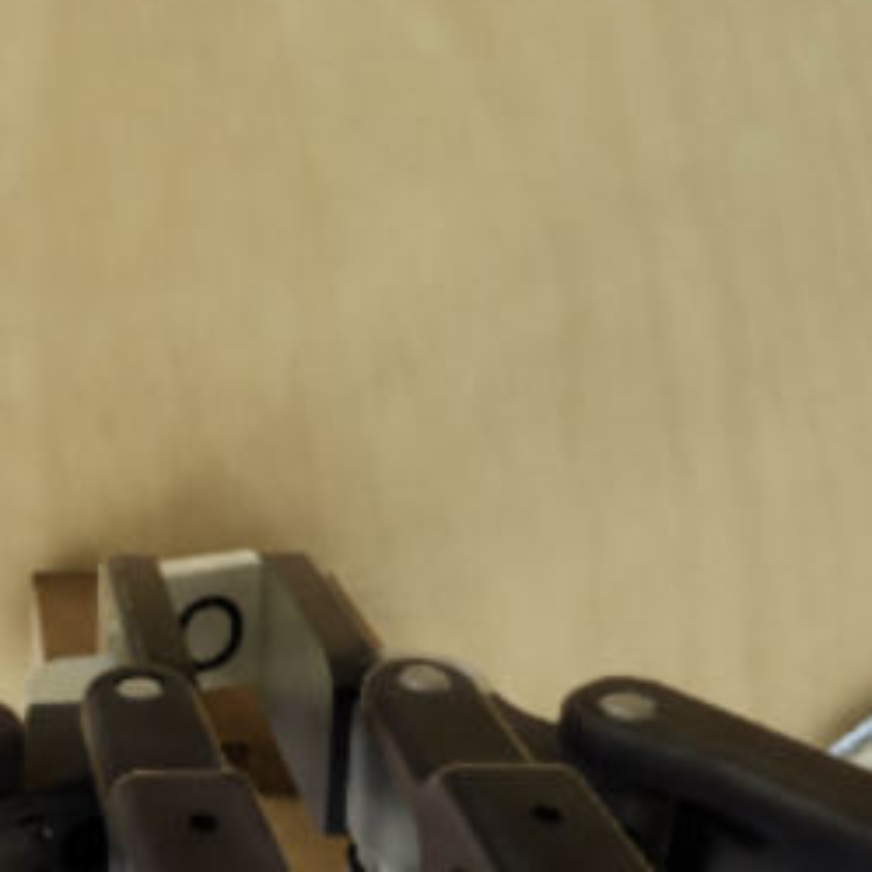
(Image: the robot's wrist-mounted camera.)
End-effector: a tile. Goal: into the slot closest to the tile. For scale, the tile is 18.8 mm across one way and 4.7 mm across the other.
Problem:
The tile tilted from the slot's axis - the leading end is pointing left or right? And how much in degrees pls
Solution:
1 deg right
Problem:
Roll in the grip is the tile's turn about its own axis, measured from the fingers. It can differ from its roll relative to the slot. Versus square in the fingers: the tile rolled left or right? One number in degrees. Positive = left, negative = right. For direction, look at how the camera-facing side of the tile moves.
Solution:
-17
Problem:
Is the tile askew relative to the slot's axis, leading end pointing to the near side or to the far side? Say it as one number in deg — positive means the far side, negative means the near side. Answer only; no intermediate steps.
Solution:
1
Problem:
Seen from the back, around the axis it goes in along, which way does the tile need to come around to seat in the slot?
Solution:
Clockwise
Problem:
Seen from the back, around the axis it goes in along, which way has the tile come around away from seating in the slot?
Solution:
Counterclockwise
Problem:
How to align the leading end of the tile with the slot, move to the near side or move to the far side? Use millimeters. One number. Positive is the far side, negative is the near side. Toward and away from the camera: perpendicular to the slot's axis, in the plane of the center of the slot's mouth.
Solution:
-4.6
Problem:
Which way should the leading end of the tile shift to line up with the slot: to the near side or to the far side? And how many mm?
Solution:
4.6 mm to the near side
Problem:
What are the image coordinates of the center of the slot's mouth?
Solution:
(182, 754)
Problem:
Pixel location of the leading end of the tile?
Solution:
(196, 685)
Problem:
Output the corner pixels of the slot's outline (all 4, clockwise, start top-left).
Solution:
(106, 742), (250, 742), (261, 767), (111, 767)
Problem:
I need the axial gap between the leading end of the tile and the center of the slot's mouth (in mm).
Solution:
8.6
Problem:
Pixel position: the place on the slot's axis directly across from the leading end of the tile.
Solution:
(185, 700)
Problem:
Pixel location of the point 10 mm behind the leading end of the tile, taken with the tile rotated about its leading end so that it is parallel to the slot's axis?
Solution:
(200, 620)
